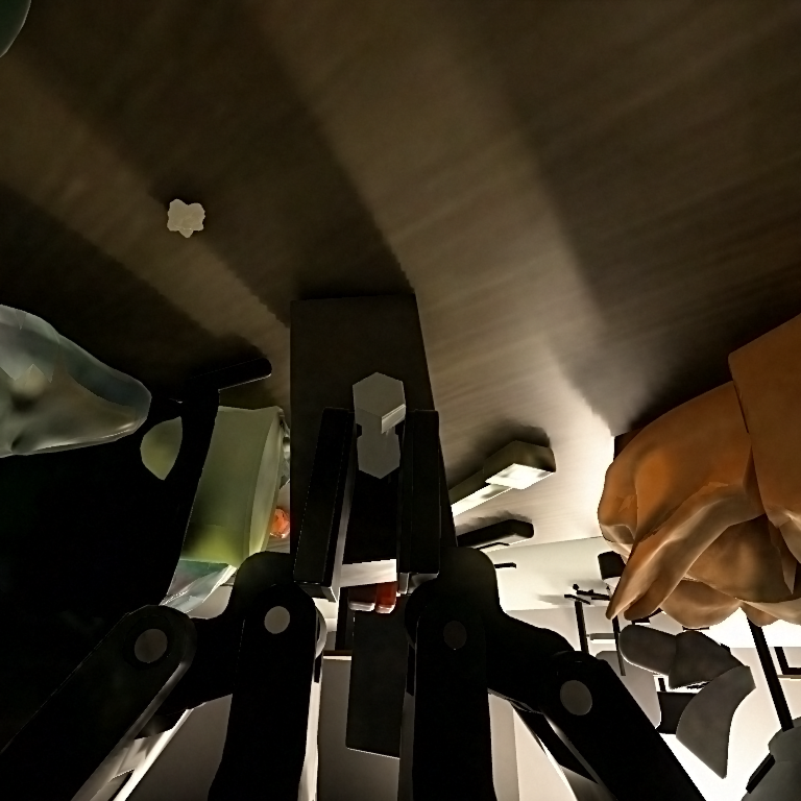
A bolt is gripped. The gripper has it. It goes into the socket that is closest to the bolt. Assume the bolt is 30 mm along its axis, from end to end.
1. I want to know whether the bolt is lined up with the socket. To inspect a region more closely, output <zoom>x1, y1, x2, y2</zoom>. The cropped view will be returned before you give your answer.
<zoom>300, 400, 460, 560</zoom>
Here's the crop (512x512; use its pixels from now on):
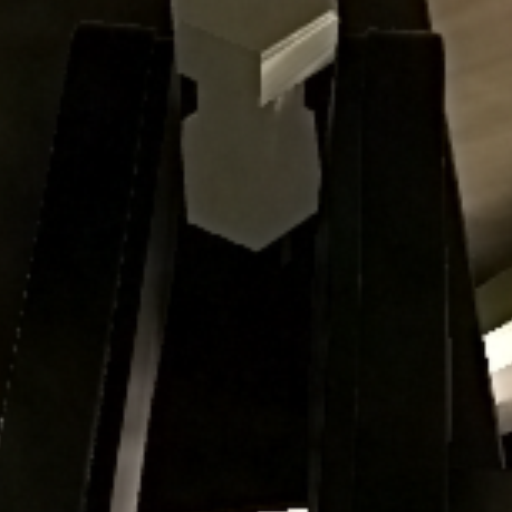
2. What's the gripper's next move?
Swing the bolt's tail end 2° closer to the camera, pivoting on its leading end. Move the bolt 3 mm left and 3 mm closer to the camera. Then slide it straight in.
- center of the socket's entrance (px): (218, 228)
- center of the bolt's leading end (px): (250, 185)
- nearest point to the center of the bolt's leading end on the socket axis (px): (217, 223)
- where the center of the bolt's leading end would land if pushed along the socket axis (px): (250, 190)
